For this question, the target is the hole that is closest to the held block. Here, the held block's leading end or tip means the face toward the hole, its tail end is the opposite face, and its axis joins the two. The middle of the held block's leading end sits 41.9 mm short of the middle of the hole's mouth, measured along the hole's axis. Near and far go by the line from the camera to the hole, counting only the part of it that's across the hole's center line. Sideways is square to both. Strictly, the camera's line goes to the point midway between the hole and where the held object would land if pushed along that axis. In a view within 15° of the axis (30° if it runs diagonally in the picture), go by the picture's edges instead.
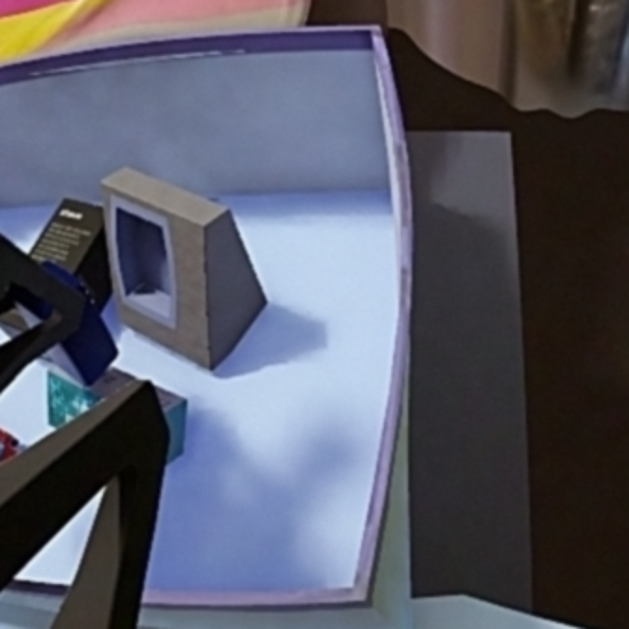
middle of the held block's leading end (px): (84, 307)
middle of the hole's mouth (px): (142, 264)
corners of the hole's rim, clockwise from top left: (112, 204), (166, 228), (172, 320), (122, 295)
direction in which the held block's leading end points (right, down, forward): [0.46, -0.66, 0.60]
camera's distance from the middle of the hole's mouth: 33.9 cm
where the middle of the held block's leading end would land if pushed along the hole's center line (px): (145, 261)
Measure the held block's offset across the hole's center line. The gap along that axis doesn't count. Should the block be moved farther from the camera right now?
Yes
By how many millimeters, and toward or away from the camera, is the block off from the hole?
3 mm toward the camera.
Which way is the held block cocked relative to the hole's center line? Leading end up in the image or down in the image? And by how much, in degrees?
up, 8°
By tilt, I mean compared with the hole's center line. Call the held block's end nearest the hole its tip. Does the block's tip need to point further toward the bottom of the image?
Yes
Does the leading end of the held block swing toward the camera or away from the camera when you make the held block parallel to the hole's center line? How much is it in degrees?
away, 14°
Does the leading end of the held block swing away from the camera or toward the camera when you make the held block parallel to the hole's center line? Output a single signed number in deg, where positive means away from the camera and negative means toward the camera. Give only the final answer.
14
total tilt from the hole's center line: 16°
